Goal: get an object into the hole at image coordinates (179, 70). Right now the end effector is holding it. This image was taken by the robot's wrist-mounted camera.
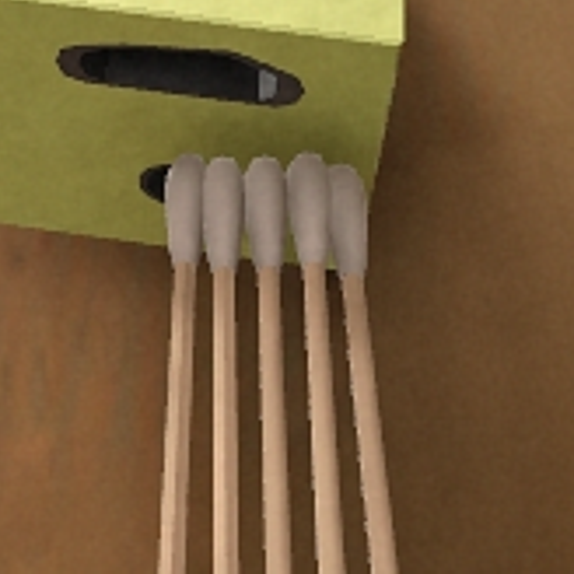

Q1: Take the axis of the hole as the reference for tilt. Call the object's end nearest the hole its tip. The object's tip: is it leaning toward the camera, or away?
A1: away
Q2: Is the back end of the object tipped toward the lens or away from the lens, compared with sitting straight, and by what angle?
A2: Toward the lens, 10°
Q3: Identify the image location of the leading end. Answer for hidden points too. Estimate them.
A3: (264, 157)
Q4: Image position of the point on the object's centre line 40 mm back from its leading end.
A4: (275, 559)
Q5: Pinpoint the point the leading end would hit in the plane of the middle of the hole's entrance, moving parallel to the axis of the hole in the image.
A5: (266, 132)
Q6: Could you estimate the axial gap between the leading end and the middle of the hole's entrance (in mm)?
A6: 3.0 mm
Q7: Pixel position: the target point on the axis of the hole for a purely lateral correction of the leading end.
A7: (174, 94)
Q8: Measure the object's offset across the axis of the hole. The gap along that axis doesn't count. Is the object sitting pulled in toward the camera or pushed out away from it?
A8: Pushed out away from the camera, 8.7 mm.
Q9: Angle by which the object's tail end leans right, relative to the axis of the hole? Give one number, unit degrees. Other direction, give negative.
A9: 5
